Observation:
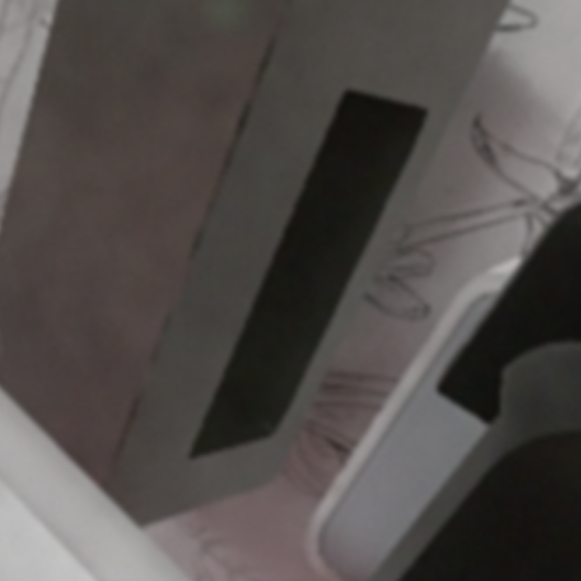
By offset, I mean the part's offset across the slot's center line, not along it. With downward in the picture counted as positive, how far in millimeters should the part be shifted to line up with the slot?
-3.8 mm

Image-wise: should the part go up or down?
Up

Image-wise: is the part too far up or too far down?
Too far down

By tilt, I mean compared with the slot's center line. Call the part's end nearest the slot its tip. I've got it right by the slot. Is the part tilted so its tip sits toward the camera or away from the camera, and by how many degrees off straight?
Tip toward the camera, 13°

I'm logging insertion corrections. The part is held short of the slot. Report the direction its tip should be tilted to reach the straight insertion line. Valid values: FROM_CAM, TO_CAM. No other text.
FROM_CAM

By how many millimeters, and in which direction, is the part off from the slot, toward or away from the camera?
18.5 mm away from the camera
